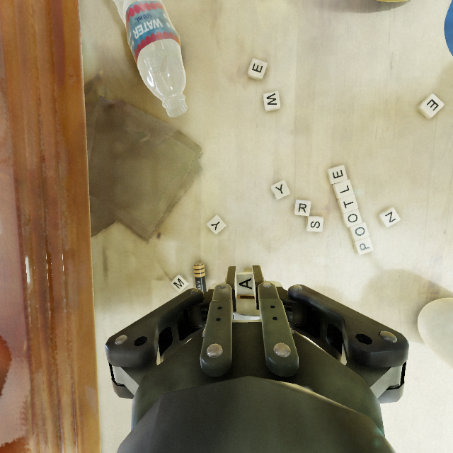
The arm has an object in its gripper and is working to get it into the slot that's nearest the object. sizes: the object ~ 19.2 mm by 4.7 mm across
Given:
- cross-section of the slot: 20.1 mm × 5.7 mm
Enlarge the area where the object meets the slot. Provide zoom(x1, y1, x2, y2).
zoom(200, 230, 300, 330)
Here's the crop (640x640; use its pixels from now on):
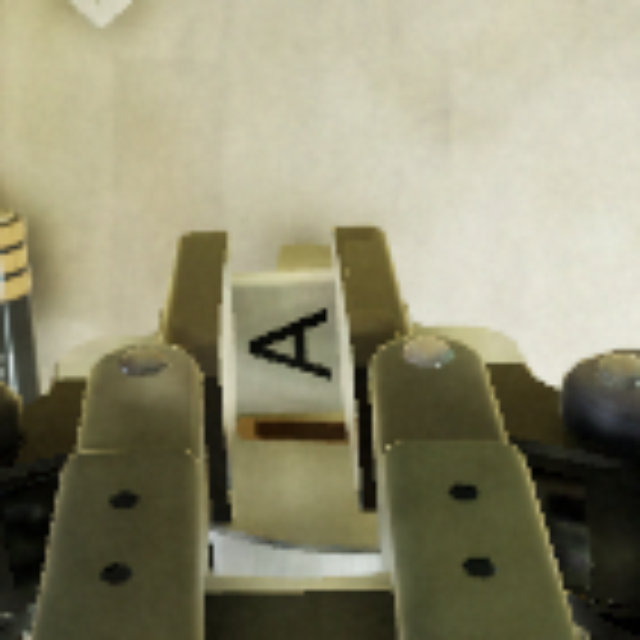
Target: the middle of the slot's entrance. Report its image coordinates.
(326, 431)
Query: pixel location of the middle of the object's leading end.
(289, 407)
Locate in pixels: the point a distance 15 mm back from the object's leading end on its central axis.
(284, 304)
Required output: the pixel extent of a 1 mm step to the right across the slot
7.2
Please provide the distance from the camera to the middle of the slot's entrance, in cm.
18.9 cm
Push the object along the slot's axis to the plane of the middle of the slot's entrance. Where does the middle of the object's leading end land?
(289, 431)
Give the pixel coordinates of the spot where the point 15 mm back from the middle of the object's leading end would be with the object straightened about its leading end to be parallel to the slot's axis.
(289, 304)
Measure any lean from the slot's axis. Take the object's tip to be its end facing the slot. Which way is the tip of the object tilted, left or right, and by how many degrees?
Right, 3 degrees
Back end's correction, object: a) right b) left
a
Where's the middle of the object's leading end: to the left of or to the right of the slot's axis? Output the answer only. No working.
left
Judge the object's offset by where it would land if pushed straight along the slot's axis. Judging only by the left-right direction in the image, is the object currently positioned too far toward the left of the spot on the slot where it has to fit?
Yes
